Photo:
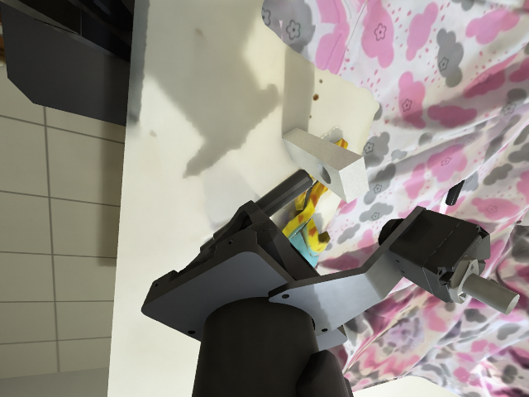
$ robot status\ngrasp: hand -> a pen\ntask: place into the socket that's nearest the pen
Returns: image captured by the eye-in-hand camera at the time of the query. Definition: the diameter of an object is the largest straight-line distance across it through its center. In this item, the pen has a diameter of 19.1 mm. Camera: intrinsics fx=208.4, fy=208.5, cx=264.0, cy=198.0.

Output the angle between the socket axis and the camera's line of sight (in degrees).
71°
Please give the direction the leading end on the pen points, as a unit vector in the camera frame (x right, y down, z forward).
[0.80, -0.60, -0.11]
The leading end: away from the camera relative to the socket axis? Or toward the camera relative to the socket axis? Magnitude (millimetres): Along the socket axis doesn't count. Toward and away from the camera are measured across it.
Hard to tell from this view: probably between 5.0 mm toward and 7.0 mm away. I'd look again from closer, or from another side.
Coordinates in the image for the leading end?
(308, 175)
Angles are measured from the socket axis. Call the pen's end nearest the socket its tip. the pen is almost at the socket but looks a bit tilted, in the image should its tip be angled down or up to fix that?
its tip should be angled down.
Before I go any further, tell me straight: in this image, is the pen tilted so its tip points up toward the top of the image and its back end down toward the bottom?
Yes
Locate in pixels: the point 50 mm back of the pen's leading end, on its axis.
(263, 208)
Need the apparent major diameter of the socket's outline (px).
23 px
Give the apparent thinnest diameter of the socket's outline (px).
8 px
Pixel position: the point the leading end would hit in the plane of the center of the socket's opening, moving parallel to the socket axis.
(320, 168)
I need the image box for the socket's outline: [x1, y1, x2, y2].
[317, 163, 331, 184]
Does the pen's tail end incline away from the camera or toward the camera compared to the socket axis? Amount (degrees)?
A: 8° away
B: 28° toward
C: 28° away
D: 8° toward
A
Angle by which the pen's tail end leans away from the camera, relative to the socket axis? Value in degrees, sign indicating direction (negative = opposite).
8
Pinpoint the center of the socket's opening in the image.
(323, 174)
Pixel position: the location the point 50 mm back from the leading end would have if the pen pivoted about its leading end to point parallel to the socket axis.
(259, 204)
